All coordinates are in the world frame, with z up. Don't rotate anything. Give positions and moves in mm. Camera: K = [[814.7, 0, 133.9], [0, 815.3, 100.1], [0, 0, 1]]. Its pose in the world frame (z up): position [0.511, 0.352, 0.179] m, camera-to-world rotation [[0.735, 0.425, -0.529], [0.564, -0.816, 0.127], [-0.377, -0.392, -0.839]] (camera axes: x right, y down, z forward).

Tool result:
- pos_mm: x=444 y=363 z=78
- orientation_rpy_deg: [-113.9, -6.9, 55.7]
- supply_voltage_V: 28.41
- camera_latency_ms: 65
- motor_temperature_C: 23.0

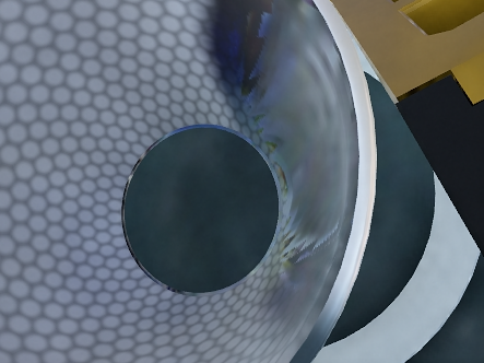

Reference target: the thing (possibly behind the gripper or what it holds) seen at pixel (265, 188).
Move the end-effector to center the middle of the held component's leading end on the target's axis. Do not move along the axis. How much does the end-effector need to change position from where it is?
x=-6 y=14 z=0
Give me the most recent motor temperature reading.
23.0 C
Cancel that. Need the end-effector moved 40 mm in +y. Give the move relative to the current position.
x=0 y=40 z=0
